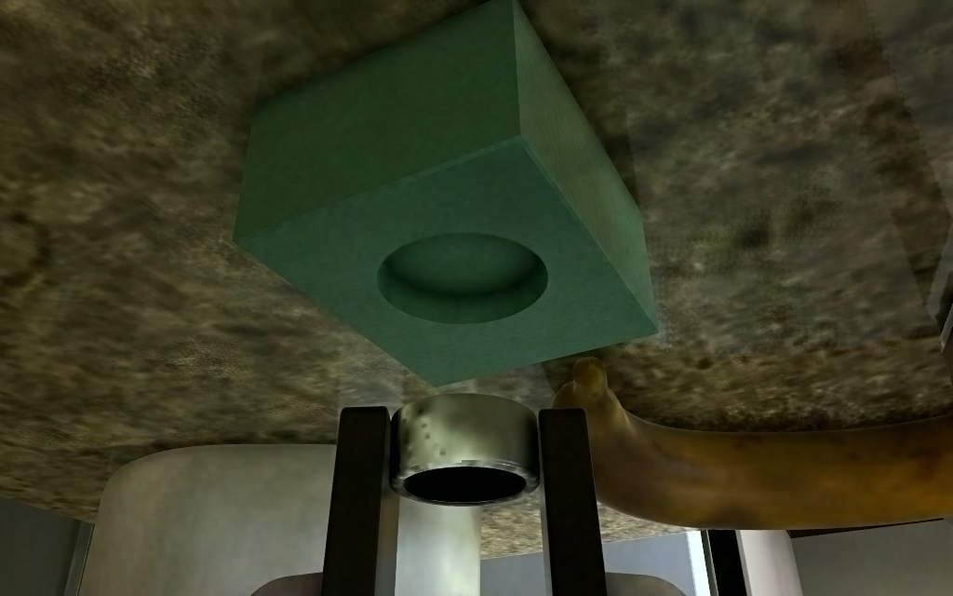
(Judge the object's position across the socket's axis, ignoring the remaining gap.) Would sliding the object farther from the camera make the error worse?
Yes
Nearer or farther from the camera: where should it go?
nearer
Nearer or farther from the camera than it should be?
farther
